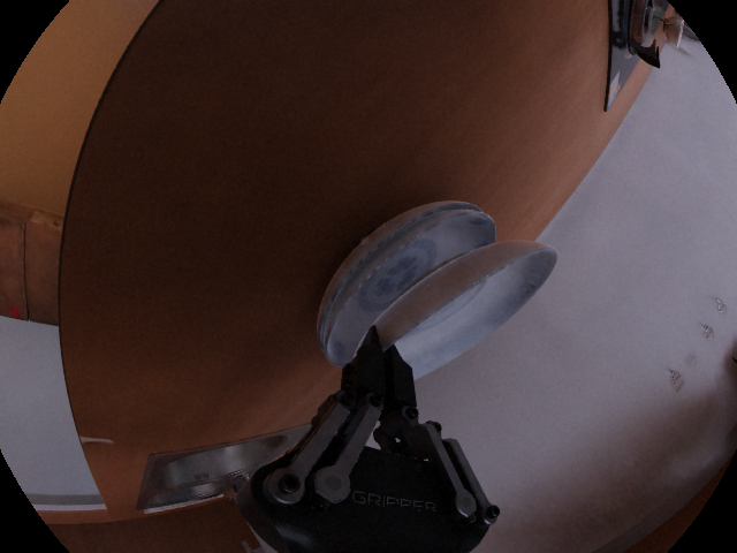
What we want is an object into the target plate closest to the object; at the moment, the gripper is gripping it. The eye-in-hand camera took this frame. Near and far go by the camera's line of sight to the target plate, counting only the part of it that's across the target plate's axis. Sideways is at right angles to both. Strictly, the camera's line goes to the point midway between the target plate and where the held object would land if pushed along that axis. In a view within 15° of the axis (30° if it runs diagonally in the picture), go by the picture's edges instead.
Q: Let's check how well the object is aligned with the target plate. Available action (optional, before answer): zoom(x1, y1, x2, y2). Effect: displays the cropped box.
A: zoom(280, 100, 600, 420)
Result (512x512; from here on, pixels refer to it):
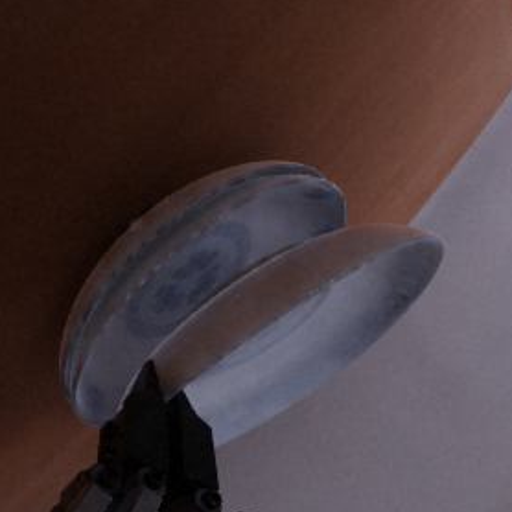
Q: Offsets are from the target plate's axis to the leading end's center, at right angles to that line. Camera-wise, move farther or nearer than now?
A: Farther
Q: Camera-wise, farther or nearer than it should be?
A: Nearer
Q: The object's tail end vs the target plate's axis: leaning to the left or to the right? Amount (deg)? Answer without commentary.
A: 8° left
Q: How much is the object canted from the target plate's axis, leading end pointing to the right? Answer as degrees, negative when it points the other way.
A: 8
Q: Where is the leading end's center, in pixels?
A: (253, 317)
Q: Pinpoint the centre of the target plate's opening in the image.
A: (226, 323)
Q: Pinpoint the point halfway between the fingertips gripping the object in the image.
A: (156, 362)
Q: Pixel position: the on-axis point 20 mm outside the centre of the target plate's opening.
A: (247, 347)
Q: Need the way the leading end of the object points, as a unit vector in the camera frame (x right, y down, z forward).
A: [-0.43, -0.75, 0.51]
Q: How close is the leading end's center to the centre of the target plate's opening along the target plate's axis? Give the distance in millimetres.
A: 13.5 mm
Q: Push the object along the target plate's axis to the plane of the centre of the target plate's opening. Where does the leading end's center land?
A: (237, 300)
